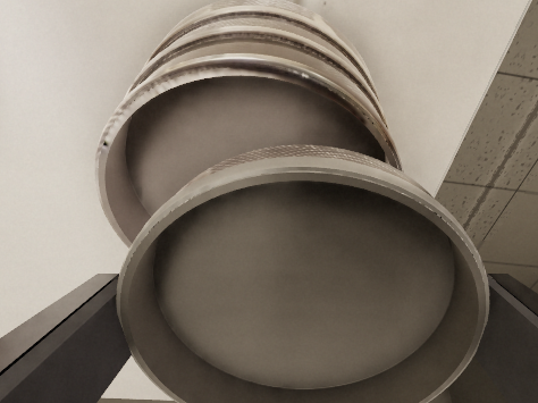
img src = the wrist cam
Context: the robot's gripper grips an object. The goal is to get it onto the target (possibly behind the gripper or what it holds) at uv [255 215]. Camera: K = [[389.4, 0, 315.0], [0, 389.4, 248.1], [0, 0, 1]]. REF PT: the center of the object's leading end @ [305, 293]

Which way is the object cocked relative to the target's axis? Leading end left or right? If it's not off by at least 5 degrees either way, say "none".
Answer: none
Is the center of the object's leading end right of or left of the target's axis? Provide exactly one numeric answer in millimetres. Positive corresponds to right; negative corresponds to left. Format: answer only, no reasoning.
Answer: +11.8
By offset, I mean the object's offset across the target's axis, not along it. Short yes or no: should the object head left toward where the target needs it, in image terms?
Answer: Yes
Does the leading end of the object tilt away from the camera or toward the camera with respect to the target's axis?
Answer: away
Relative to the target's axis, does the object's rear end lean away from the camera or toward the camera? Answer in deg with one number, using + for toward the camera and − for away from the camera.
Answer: +12
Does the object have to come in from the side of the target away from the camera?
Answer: Yes
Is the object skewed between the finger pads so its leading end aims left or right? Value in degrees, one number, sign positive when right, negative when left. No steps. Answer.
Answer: 0
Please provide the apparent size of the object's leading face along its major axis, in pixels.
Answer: 315 px
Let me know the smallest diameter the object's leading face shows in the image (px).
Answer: 246 px
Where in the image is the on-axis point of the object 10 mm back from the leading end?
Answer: [305, 326]
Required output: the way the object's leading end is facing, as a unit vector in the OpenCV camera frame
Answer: [-0.03, -0.56, 0.83]
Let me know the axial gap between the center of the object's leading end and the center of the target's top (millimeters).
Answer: 16.5 mm
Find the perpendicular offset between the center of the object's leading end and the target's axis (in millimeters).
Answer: 13.7 mm
